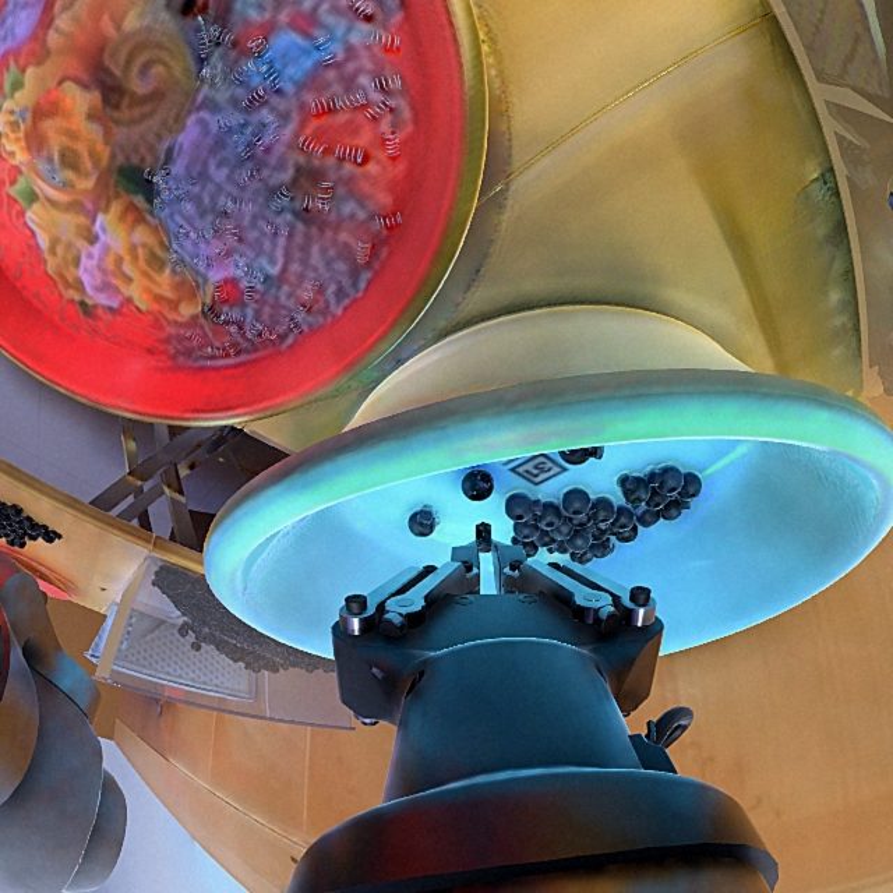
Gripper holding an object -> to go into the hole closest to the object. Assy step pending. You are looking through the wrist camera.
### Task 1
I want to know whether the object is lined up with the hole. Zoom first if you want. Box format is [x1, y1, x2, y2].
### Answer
[400, 450, 540, 590]
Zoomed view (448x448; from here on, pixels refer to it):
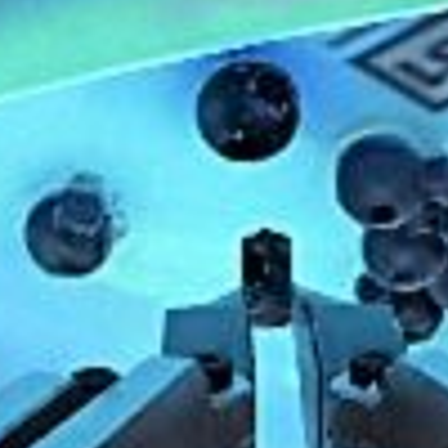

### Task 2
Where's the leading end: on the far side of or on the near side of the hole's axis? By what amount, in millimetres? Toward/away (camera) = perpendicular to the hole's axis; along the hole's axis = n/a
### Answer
far side, 2 mm

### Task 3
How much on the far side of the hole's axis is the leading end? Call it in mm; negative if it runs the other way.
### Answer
2

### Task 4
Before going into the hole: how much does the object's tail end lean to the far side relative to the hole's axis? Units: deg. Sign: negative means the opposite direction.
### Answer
0

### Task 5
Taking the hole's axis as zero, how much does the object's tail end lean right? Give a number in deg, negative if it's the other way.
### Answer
0

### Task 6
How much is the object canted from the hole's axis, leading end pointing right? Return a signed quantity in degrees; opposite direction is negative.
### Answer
0
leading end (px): [265, 231]
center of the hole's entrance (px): [249, 146]
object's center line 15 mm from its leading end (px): [268, 316]
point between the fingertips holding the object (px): [267, 295]
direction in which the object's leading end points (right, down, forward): [0.01, -0.81, 0.59]
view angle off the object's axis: 64 degrees

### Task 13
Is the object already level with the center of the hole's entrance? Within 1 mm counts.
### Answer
no
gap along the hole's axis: 15 mm
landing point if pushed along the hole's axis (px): [262, 153]
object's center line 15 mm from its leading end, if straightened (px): [269, 316]
